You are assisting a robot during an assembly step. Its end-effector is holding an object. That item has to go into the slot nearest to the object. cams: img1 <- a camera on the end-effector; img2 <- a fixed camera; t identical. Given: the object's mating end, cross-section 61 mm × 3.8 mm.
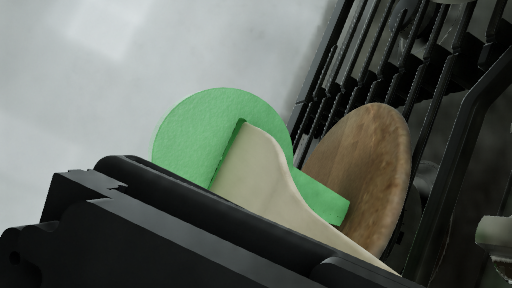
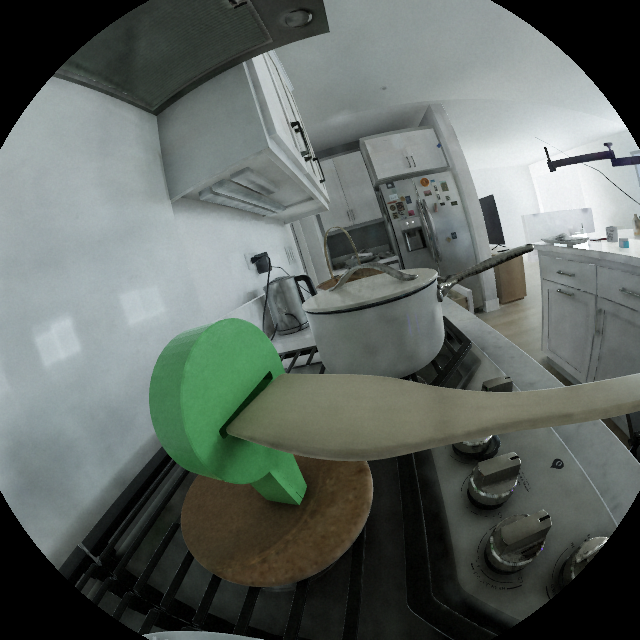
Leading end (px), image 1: [225, 160]
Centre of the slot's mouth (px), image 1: [224, 160]
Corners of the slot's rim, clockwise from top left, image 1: [239, 116], [247, 120], [210, 204], [201, 200]
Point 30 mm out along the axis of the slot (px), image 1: [234, 163]
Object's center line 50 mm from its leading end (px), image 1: [246, 179]
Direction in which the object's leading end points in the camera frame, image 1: [-0.31, -0.21, 0.93]
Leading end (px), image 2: [254, 399]
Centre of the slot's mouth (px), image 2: [249, 400]
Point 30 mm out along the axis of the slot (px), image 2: [293, 398]
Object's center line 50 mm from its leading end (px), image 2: [334, 410]
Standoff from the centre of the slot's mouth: 4.3 mm
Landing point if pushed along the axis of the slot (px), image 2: [249, 400]
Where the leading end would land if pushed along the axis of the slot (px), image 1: [224, 159]
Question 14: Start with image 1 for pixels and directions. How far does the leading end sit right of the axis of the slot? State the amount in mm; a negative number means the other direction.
-0.5
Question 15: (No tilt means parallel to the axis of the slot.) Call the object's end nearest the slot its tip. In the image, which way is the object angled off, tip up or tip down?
Tip up
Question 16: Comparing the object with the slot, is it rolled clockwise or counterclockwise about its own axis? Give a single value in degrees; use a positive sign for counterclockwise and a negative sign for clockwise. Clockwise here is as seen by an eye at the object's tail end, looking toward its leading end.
-1
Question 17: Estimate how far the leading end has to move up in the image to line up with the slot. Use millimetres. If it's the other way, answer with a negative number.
-0.3
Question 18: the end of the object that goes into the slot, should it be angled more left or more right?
right
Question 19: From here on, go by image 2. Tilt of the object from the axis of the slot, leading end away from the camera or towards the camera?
Away
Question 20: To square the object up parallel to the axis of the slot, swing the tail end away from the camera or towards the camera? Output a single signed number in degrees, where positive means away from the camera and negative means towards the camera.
2
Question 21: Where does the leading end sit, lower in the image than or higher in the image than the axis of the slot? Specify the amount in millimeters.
Higher, 0.5 mm
